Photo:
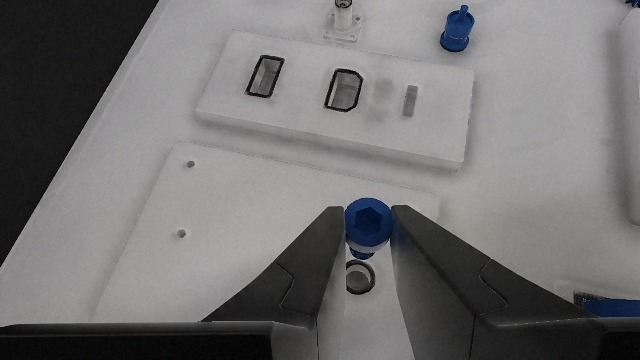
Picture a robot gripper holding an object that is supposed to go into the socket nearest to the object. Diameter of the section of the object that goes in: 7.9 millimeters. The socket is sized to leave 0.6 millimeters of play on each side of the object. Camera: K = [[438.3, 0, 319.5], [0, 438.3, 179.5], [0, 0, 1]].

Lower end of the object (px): (362, 247)
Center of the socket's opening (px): (357, 276)
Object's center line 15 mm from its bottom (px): (365, 234)
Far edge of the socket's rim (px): (359, 264)
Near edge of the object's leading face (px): (360, 260)
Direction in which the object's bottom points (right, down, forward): [0.04, 0.37, 0.93]
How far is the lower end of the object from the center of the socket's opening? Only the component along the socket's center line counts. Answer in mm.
Unclear when looking along the axis: about 15 to 32 mm. A look from the side would help.
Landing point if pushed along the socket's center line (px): (358, 272)
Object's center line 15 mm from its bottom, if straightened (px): (365, 229)
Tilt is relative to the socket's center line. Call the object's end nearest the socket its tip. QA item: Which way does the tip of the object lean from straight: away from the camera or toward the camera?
The tip leans 5.8° away from the camera.
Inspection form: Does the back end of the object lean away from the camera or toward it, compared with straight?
The back end leans 5.8° toward the camera.
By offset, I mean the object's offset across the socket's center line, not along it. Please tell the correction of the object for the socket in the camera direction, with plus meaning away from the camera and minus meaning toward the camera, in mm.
-2 mm
